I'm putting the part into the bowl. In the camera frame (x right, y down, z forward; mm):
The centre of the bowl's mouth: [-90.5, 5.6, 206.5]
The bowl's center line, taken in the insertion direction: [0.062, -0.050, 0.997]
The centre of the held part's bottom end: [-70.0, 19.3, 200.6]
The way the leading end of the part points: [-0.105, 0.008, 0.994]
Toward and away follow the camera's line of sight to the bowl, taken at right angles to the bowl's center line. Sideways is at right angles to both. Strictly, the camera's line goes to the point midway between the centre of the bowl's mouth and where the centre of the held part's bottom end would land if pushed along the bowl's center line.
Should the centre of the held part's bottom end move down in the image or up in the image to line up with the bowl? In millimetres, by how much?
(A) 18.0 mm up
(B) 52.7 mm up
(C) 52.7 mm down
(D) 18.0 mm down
A
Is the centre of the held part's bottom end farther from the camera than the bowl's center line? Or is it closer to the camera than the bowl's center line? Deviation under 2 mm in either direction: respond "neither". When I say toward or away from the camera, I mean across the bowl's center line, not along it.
closer
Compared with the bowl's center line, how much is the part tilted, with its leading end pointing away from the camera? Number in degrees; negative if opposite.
10
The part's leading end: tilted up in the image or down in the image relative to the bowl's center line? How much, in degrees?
down, 1 deg
